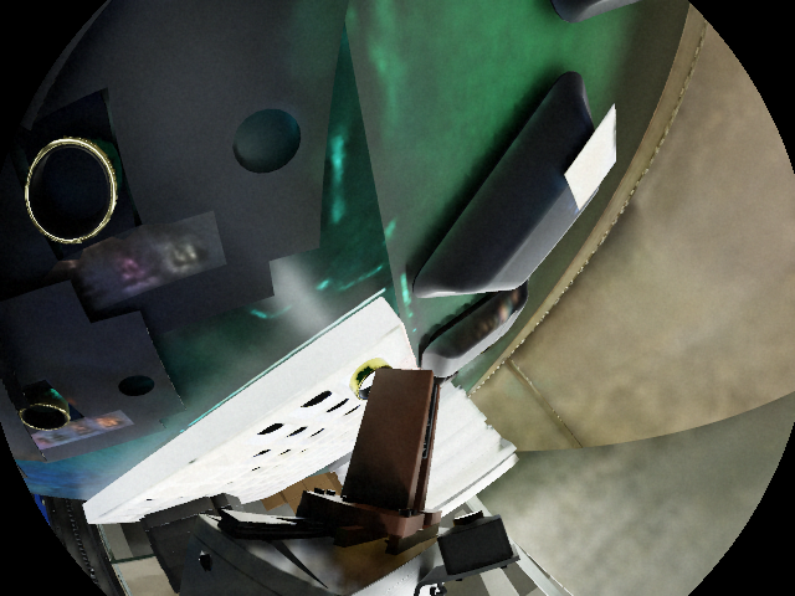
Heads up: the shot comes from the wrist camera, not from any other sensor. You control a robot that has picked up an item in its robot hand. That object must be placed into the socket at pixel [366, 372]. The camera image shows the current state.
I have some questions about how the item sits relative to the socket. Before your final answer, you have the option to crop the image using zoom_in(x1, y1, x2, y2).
zoom_in(270, 290, 410, 430)
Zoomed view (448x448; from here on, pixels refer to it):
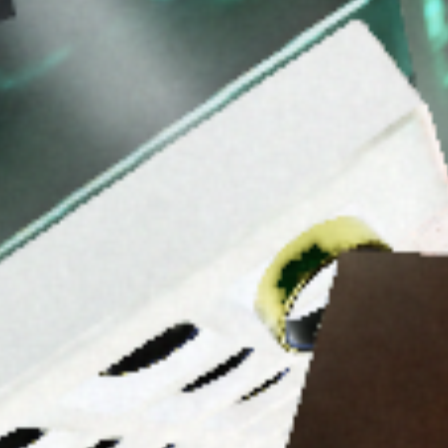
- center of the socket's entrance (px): (310, 262)
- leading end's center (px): (314, 272)
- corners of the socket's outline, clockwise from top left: (222, 291), (360, 197), (387, 236), (268, 317)
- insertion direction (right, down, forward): [-0.56, -0.70, 0.44]
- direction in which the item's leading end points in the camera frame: [-0.63, -0.48, 0.62]
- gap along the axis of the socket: 6 mm
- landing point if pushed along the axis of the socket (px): (294, 242)

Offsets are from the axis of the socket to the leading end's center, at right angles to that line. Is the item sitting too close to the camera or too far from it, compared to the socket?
Too close

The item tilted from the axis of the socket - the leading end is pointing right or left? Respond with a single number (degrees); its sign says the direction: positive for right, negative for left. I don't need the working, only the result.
-8

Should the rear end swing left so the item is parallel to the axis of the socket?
yes

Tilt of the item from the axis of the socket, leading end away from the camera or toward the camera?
away
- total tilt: 17 degrees
